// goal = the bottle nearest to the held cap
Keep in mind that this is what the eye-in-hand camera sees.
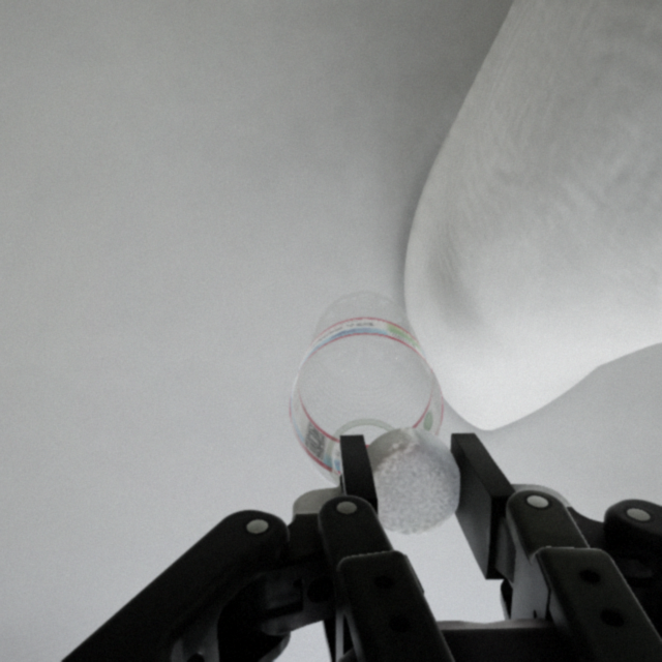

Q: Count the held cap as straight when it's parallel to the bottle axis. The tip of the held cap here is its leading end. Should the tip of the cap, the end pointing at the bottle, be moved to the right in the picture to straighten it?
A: Yes

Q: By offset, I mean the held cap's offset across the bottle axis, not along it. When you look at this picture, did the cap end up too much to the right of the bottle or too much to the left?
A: right

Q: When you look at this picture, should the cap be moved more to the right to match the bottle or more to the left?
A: left

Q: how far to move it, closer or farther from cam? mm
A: farther, 6.2 mm

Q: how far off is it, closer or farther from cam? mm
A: closer, 6.2 mm

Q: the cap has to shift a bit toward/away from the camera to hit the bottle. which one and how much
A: away, 6.2 mm
